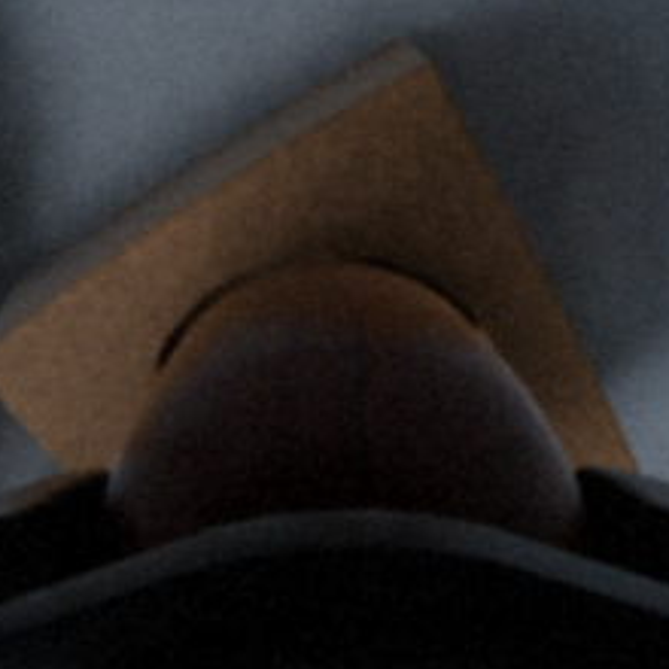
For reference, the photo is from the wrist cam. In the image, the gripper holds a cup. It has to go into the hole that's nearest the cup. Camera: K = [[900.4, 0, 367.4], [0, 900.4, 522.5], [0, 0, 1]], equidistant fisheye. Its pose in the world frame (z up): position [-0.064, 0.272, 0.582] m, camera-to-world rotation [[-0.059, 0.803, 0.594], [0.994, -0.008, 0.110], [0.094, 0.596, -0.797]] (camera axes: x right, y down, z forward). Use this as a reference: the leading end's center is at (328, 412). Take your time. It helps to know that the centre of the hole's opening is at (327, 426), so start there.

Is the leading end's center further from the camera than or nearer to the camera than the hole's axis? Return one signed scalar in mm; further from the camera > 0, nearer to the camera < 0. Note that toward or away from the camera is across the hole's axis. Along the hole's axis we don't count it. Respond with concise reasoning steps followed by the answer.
Leading end at (328, 412), hole at (327, 426)
Gap along the axis ≈ 8.4 mm
Pushed straight in, it lands at (326, 391)
Its miss has a component of 34.2 px nearer to the camera
Scale that way ≈ 4.3 px/mm
Offset = 34.2 / 4.3 = 8.0 mm
=> -8.0

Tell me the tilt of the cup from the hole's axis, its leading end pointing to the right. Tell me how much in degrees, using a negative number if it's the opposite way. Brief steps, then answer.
Leading end at (328, 412)
20 mm back along its center line: (334, 475)
If it were straight, that would be at (335, 469)
The difference has a component of 1.6 px to the left
At about 5.76 px/mm, that's 1.6 / 5.76 = 0.3 mm
Its rear end leans asin(0.3 / 20) = 1° that way, so its leading end points to the right
=> 1

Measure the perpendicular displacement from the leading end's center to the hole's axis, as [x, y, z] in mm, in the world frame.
[8.0, 0.4, 0.0]

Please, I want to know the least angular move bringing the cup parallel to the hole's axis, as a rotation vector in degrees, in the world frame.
[0, -3, 0]

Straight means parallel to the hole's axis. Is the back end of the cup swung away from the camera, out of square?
Yes

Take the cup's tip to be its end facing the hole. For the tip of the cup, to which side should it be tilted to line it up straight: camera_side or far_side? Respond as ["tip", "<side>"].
["tip", "far_side"]

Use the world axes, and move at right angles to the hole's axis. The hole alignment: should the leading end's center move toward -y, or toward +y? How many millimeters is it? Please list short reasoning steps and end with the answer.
Move to the right ≈ -0.7 mm, along [-0.13, 0.99, 0.00]
Move further from the camera ≈ 8.0 mm, along [0.99, 0.13, 0.00]
y: -0.7 × 0.99 + 8.0 × 0.13 = 0.3 mm
=> 0.3 mm +y

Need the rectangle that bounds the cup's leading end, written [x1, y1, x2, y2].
[163, 259, 492, 537]

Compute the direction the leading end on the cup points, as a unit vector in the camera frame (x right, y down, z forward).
[-0.08, -0.64, 0.76]

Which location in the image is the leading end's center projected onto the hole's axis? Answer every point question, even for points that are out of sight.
(329, 447)

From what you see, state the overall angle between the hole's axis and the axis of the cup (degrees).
3
